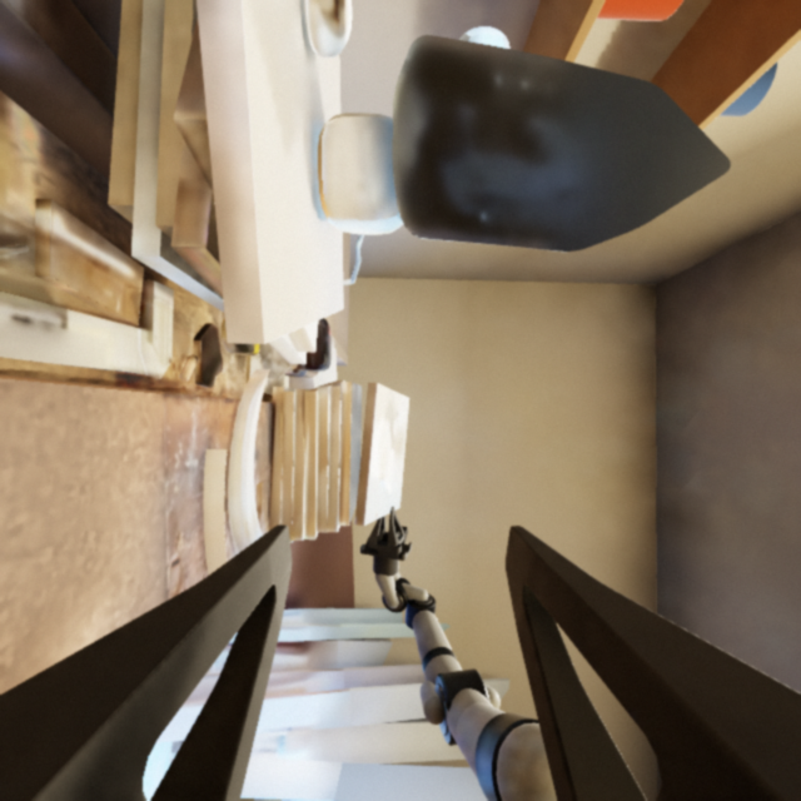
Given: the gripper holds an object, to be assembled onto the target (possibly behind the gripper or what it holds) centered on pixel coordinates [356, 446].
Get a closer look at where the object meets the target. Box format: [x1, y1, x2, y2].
[210, 280, 530, 600]
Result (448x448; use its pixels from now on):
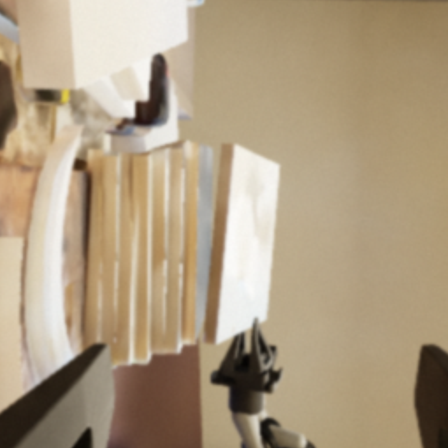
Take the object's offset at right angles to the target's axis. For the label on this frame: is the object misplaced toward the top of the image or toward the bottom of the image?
Bottom
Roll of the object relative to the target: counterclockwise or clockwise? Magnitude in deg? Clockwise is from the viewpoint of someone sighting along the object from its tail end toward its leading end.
6 degrees clockwise
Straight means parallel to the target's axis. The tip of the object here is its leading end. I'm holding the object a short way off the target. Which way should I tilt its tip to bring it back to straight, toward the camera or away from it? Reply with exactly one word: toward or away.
toward
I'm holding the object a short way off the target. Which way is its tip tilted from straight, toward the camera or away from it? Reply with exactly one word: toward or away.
away
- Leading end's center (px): (240, 241)
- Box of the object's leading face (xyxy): [202, 143, 269, 343]
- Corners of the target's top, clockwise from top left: (198, 142), (213, 148), (210, 301), (194, 345)
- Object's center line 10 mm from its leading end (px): (247, 241)
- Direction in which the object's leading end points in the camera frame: [-0.96, -0.06, 0.28]
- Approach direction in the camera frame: [-1.00, -0.02, -0.01]
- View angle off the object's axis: 72 degrees
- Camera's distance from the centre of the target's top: 87.7 cm
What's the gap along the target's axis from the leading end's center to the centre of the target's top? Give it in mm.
Can't tell exactly from this far: probably 0 to 71 mm. A closer look would settle it.
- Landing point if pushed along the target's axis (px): (205, 240)
